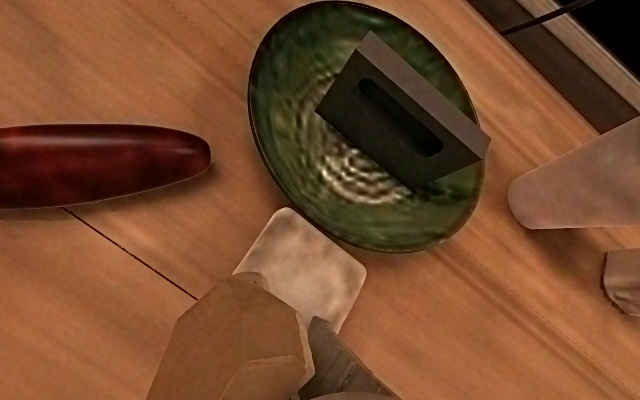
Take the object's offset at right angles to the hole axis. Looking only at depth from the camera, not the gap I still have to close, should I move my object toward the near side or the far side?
Toward the near side.
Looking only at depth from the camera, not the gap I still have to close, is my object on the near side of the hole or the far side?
It's on the far side.
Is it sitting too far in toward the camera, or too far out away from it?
Too far out away from it
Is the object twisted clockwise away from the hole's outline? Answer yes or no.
Yes
